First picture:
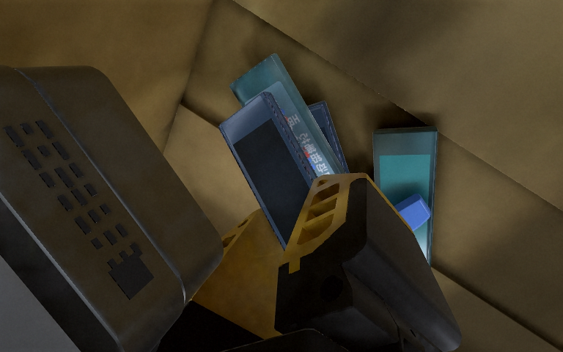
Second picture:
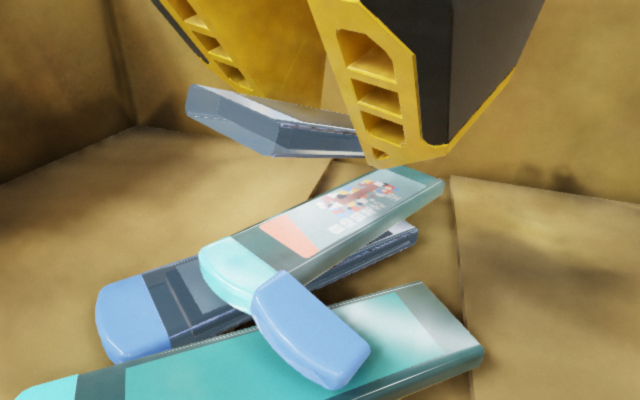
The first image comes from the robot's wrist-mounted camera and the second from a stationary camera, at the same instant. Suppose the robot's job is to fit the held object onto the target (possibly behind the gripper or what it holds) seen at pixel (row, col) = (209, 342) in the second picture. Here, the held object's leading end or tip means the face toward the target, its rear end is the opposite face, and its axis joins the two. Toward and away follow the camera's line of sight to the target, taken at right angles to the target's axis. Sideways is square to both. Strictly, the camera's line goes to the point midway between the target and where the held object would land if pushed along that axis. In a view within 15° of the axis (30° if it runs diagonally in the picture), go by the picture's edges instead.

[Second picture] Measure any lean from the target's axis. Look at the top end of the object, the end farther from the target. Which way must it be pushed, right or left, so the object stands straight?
Left
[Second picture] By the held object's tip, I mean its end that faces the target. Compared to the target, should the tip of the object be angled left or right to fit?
Right.
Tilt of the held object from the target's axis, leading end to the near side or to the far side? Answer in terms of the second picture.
Near side
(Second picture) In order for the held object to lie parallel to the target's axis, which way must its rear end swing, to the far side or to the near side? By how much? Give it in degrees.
Near side, 12 degrees
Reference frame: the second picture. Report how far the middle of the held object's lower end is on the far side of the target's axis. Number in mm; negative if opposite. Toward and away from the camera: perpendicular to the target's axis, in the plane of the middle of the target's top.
-5
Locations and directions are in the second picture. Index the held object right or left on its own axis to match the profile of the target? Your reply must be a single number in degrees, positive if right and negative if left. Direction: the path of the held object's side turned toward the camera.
-4
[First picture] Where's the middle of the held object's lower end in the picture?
[297, 200]
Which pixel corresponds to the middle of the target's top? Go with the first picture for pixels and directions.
[304, 163]
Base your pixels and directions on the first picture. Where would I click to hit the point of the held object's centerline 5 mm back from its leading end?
[293, 202]
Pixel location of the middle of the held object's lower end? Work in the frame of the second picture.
[339, 143]
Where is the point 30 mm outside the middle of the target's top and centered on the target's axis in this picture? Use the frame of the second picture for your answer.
[349, 135]
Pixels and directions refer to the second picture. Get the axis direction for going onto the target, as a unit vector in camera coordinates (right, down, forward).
[-0.06, 0.87, 0.50]
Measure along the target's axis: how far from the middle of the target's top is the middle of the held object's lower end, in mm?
29 mm
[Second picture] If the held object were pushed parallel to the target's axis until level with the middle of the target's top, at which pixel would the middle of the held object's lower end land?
[332, 215]
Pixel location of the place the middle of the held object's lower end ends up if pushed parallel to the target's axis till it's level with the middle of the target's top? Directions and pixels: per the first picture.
[311, 172]
